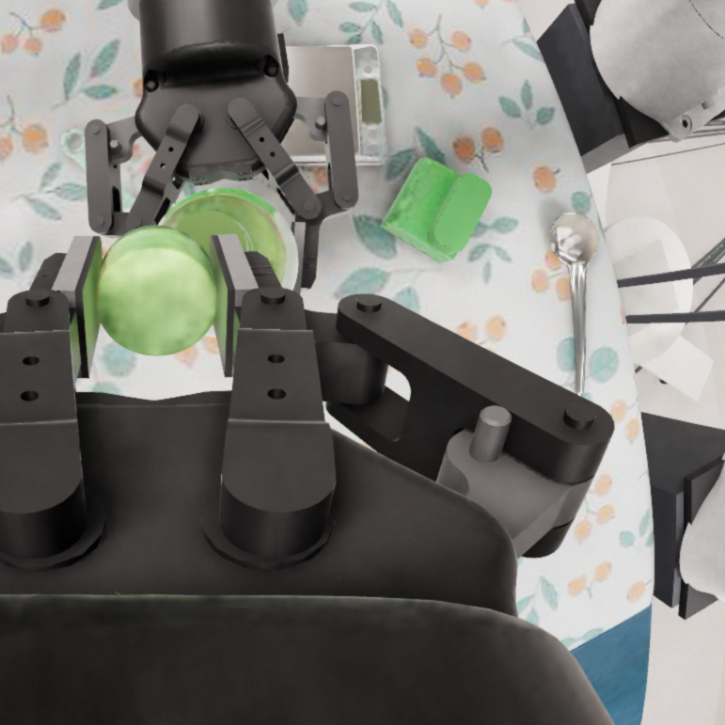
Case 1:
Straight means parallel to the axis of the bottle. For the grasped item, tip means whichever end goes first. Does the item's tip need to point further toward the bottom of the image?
Yes
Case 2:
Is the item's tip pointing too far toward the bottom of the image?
No
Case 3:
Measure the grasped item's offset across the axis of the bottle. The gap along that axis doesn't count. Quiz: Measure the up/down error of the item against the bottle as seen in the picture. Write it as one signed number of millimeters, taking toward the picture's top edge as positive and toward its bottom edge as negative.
-11.0 mm
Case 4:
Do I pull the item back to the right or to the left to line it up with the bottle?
right
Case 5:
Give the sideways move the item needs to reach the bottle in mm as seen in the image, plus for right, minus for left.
+10.1 mm
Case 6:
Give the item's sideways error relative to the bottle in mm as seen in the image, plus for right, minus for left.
-10.1 mm
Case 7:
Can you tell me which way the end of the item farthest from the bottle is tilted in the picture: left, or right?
Right
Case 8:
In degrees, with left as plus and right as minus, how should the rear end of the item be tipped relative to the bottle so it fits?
+11°
